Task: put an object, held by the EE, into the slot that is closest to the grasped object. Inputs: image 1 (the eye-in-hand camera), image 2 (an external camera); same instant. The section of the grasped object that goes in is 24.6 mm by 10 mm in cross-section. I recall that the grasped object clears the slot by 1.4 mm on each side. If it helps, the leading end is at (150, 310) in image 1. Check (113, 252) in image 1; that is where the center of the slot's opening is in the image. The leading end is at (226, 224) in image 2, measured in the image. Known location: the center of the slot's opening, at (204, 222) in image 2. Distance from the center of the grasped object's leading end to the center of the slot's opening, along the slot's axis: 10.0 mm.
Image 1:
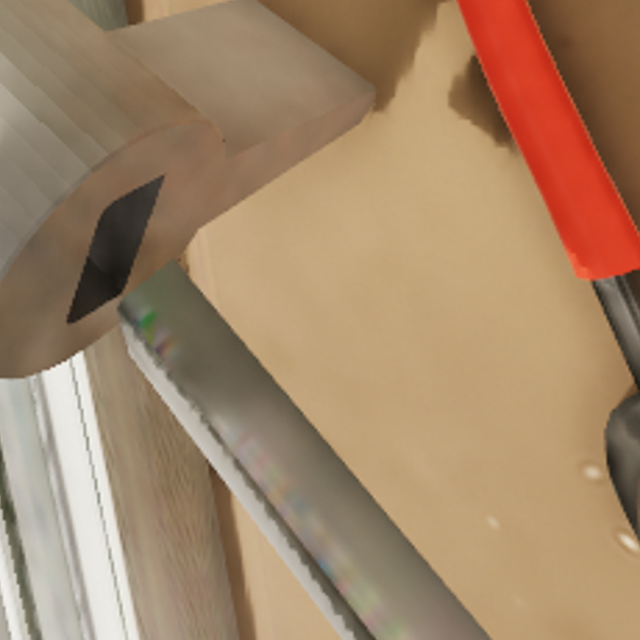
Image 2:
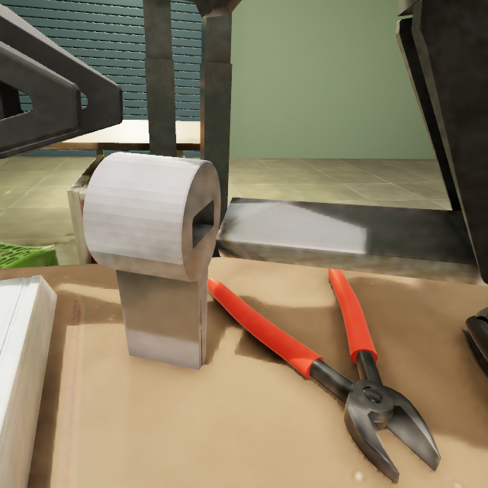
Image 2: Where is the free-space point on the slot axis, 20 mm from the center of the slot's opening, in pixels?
(251, 228)
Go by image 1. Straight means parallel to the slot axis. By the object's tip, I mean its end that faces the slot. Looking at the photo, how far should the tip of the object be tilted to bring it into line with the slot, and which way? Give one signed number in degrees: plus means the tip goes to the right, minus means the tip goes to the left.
-5°
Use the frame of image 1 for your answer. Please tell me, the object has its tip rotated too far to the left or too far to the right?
Too far to the right.
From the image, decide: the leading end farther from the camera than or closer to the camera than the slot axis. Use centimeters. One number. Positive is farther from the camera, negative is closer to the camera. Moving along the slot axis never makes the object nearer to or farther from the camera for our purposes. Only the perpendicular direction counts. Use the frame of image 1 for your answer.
0.10
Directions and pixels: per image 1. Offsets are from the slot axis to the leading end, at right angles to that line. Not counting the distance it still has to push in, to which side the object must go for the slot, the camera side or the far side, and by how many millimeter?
To the camera side, 1.0 mm.
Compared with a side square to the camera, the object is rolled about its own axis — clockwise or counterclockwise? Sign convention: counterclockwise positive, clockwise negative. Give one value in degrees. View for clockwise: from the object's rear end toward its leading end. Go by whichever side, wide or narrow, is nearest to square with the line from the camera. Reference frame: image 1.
-9
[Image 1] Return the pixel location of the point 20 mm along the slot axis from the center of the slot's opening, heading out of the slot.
(205, 346)
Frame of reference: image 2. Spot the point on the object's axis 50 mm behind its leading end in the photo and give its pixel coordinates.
(357, 236)
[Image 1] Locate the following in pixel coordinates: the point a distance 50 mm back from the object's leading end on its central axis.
(401, 630)
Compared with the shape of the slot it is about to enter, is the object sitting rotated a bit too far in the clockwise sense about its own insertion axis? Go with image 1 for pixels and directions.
No
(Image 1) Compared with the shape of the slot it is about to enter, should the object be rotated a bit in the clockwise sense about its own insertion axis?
Yes
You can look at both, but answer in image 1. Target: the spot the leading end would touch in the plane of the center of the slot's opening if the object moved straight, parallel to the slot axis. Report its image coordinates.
(106, 264)
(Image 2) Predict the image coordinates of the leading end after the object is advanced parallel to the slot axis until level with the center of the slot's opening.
(202, 221)
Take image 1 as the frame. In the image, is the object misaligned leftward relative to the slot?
Yes
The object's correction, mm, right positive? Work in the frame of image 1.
2.0 mm
